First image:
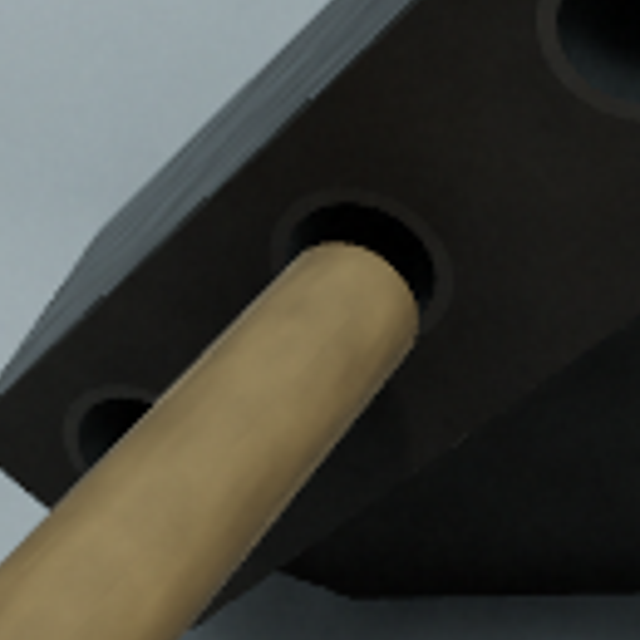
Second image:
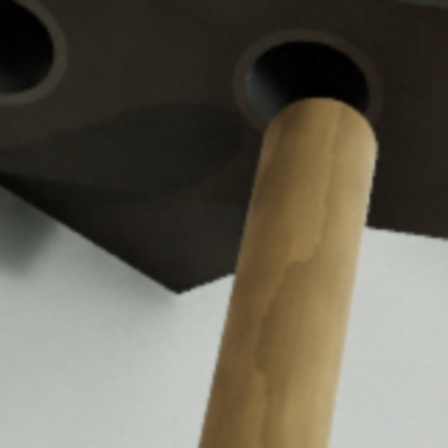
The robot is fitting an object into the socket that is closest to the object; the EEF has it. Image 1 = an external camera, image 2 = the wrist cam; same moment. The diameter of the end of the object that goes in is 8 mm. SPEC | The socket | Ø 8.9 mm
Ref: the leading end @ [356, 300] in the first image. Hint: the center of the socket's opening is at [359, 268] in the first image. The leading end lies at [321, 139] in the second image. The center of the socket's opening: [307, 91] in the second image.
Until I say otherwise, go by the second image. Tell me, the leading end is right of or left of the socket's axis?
Right
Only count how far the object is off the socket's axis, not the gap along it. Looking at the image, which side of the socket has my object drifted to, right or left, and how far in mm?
Right, 1.8 mm
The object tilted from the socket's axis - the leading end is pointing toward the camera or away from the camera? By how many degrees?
Away, 10 degrees
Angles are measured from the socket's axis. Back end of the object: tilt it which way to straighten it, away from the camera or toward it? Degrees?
Away from the camera, 10°
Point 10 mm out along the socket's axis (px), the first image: [309, 370]
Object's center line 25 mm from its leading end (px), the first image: [154, 529]
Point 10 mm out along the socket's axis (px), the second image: [284, 184]
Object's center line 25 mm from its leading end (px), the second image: [283, 341]
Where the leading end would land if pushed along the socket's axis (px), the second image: [332, 95]
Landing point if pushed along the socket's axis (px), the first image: [379, 252]
